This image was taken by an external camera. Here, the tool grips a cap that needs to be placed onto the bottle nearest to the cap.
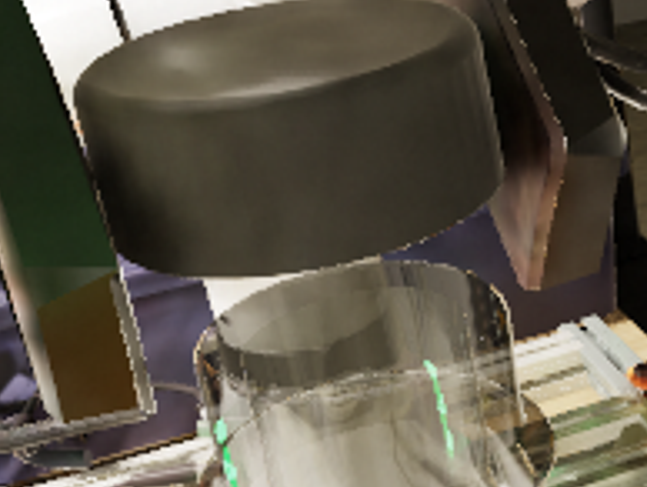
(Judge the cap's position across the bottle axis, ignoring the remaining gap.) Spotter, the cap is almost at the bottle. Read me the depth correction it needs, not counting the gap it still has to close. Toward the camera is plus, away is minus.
+3 mm
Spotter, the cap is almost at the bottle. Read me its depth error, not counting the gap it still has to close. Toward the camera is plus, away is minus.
-3 mm
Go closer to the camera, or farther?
Closer.
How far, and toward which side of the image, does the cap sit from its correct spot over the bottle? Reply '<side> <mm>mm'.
left 1mm
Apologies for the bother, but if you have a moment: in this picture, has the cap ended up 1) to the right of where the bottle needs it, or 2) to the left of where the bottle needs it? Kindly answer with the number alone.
2
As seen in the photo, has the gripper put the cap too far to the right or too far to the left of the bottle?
It has put it too far to the left.
